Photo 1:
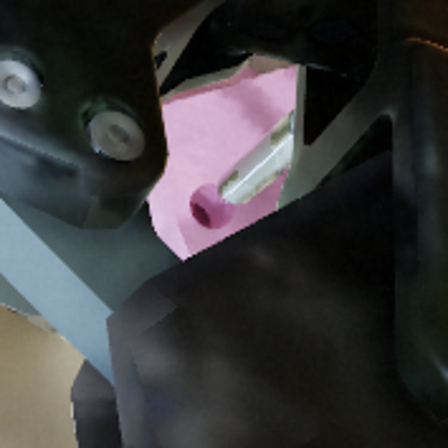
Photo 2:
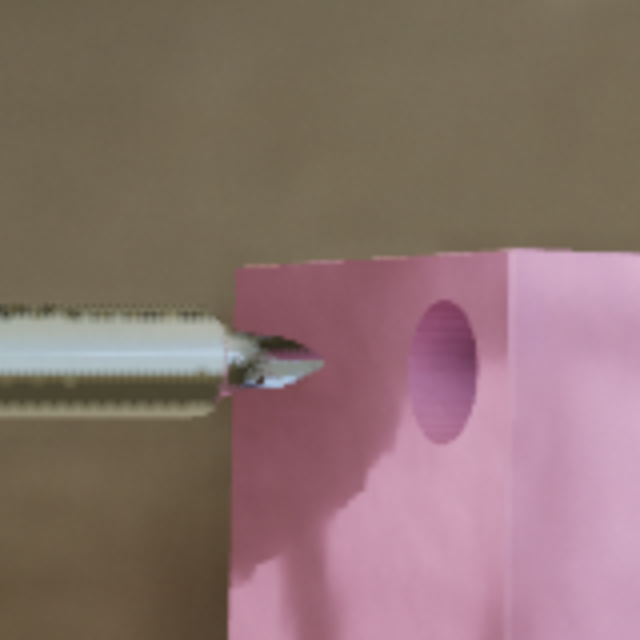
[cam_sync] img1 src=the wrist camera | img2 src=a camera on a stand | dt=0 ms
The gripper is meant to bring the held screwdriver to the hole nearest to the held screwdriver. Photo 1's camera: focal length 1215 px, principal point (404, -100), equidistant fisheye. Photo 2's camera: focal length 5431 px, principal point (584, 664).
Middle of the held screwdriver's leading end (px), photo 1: (220, 199)
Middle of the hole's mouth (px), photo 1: (212, 206)
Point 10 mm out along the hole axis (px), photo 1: (225, 196)
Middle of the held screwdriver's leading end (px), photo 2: (322, 360)
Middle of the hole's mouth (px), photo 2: (442, 372)
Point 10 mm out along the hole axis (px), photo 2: (340, 369)
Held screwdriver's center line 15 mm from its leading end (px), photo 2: (163, 360)
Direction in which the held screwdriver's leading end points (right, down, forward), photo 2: [0.86, -0.03, 0.51]
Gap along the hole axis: 13.3 mm
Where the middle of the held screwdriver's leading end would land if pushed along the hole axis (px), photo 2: (459, 364)
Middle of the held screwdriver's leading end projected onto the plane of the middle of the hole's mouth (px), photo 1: (203, 212)
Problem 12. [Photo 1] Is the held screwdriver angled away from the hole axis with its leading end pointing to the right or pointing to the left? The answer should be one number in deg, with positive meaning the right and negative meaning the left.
1
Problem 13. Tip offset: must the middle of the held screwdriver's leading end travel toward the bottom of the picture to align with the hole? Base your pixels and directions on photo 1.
No
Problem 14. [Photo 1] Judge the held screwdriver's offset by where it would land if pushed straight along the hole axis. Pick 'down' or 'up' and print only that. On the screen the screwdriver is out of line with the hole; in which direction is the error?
down
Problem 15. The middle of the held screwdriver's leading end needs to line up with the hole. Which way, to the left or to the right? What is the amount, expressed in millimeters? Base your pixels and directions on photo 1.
Right, 2.3 mm
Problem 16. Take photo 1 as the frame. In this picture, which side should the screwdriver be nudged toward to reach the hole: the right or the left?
It should be nudged toward the right.
